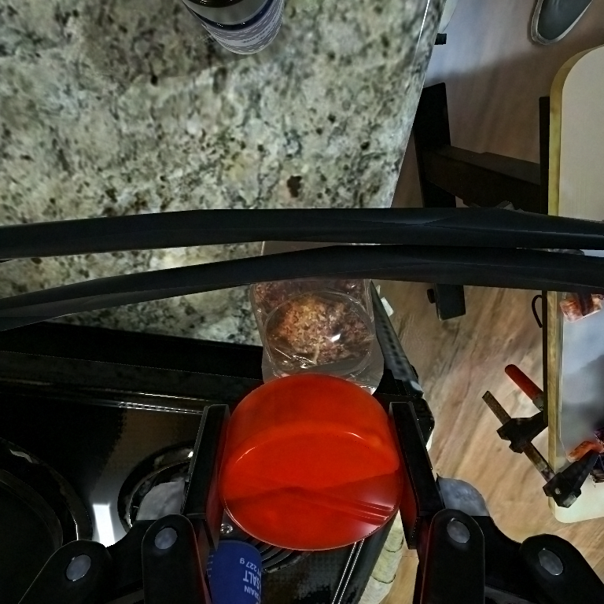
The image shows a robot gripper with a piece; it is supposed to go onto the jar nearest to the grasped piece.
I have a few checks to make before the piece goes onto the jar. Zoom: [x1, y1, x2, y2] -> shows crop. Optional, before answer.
[170, 270, 450, 550]
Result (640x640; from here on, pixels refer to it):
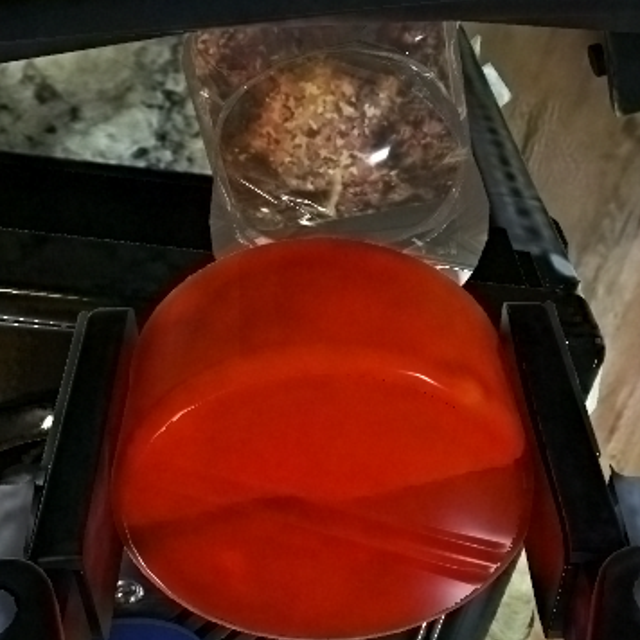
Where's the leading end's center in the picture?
[318, 387]
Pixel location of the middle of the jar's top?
[349, 230]
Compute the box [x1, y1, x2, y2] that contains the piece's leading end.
[131, 235, 504, 512]
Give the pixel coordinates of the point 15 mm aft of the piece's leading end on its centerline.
[321, 472]
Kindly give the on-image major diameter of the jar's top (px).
280
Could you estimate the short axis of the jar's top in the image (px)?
227
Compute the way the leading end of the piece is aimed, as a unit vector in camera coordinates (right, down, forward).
[-0.01, -0.45, 0.89]
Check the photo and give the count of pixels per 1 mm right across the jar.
5.5
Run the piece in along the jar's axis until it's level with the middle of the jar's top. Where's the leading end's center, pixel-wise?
[311, 255]
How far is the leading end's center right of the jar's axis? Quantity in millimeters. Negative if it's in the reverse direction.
-7
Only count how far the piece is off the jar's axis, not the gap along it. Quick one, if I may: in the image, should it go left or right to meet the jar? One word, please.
right
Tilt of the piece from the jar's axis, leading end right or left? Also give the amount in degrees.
1° right
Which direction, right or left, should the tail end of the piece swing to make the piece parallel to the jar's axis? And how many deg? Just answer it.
1° right
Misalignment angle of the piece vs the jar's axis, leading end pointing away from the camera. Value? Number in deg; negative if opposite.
1
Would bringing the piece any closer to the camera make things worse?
No
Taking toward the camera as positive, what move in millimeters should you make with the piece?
5 mm
